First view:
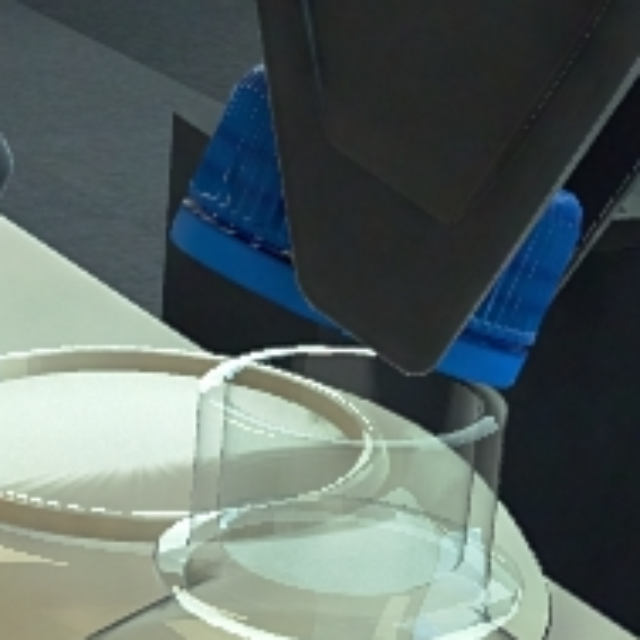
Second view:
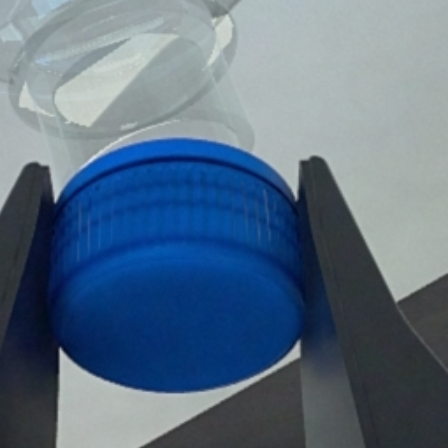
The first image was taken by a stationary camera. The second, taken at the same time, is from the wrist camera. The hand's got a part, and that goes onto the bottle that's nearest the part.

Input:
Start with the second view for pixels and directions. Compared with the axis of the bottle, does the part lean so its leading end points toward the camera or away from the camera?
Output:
away

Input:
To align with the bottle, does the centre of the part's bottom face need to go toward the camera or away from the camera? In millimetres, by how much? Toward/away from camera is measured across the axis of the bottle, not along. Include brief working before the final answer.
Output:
The second view: leading end at (175, 225), bottle at (159, 171)
The first view: leading end at (340, 308), bottle at (353, 393)
Let g be the gap along the axis, d the offset away from the second view's camera, and s the offset to the right in the second view
s ≈ -0.4 mm
In the second view it looks 7.3 mm out along the axis: 0.89 g + 0.46 d = 7.3
In the first view it looks -1.8 mm across the axis (right is positive): -0.99 d - 0.12 s = -1.8
Solving: g = 7.2 mm, d = 1.9 mm
Final answer: toward, 1.9 mm

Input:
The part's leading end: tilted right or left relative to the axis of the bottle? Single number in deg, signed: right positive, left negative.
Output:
13
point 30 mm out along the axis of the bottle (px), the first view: (384, 47)
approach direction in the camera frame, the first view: [-0.05, 0.92, 0.38]
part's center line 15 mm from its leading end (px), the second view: (178, 321)
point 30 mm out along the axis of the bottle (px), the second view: (233, 385)
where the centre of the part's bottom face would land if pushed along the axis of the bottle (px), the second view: (158, 178)
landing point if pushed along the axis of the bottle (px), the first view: (333, 389)
